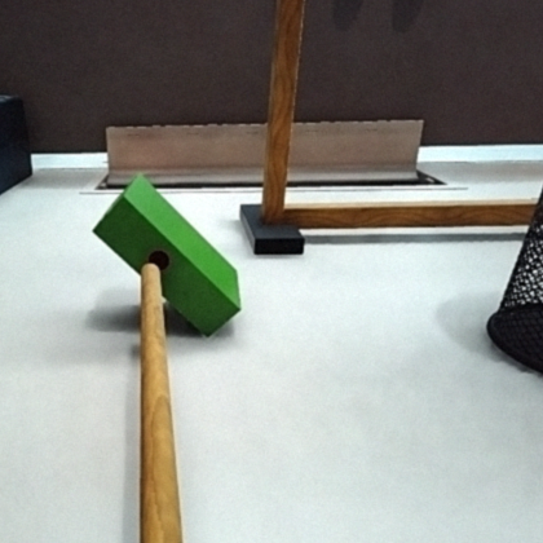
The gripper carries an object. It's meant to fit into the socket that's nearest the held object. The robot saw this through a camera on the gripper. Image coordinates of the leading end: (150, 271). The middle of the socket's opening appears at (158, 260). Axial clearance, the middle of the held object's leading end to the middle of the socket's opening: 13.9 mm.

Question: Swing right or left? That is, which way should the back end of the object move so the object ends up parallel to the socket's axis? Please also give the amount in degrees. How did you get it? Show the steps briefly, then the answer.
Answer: Leading end at (150, 271)
50 mm back along its center line: (152, 323)
If it were straight, that would be at (134, 323)
The difference has a component of 17.5 px right
At about 2.92 px/mm, that's 17.5 / 2.92 = 6.0 mm
Its back end leans asin(6.0 / 50) = 7° that way, so its leading end points left
Answer: Left, 7°

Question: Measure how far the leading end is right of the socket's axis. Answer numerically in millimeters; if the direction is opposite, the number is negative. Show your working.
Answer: Leading end at (150, 271), socket at (158, 260)
Gap along the axis ≈ 13.9 mm
Pushed straight in, it lands at (153, 260)
Its miss has a component of 5.2 px left
Scale that way ≈ 2.21 px/mm
Offset = 5.2 / 2.21 = 2.4 mm
Answer: -2.4
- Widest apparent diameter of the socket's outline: 21 px
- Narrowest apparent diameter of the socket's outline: 20 px
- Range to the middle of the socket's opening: 22.9 cm
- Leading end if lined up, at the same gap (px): (155, 271)
